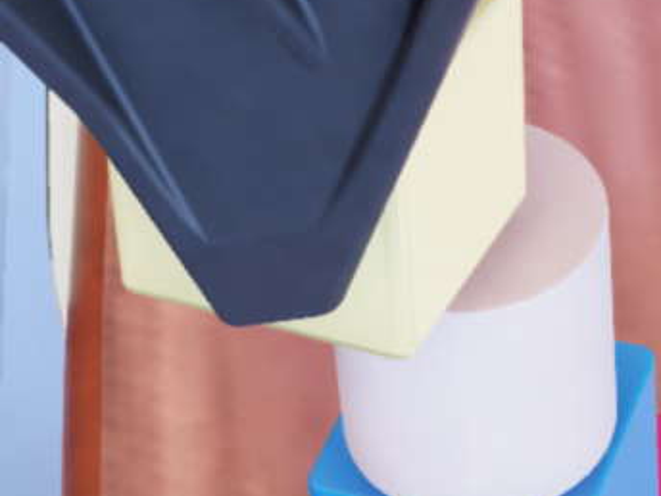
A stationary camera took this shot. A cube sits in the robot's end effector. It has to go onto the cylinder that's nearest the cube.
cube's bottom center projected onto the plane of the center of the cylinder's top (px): (331, 263)
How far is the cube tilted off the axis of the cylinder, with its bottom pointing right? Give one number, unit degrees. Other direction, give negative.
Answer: -2
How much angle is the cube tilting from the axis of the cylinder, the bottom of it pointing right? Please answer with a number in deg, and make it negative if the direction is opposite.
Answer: -2
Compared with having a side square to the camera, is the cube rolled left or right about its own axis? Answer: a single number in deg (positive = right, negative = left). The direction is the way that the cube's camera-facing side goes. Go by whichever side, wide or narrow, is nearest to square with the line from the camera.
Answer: -28
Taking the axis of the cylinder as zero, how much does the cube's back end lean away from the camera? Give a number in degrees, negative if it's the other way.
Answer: 6
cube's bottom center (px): (328, 241)
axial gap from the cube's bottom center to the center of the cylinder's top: 3.0 mm
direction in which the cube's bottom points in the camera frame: [-0.01, 0.82, 0.57]
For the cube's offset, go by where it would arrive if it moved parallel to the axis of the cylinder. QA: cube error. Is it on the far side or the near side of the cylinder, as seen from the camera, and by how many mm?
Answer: Near side, 5.5 mm
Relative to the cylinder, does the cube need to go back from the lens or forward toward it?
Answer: Back from the lens, 5.5 mm.
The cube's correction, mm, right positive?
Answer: 13.5 mm
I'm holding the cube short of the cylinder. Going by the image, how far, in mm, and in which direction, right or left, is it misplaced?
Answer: 13.5 mm, left
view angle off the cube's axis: 52°
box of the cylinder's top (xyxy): [319, 113, 609, 314]
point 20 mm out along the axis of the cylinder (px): (452, 59)
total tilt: 6°
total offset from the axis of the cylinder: 14.5 mm
